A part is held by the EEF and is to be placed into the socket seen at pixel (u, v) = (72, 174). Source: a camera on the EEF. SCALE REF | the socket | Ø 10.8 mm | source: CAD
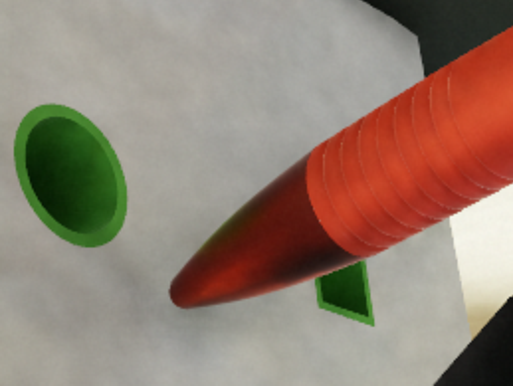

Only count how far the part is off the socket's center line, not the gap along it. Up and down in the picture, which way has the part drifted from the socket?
Down

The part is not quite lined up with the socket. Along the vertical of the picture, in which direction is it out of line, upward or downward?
Downward

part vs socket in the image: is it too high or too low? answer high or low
low

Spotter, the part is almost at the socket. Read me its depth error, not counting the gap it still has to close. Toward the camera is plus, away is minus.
-1 mm

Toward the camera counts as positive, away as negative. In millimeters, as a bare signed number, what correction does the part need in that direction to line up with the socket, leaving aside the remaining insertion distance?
1

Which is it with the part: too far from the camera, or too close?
Too far from the camera, 1 mm.

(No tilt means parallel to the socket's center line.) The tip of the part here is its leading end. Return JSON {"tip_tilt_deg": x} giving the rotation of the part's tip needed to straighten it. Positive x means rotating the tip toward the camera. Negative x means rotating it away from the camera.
{"tip_tilt_deg": 3}

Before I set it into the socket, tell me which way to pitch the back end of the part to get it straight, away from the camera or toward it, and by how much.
Away from the camera by 3°
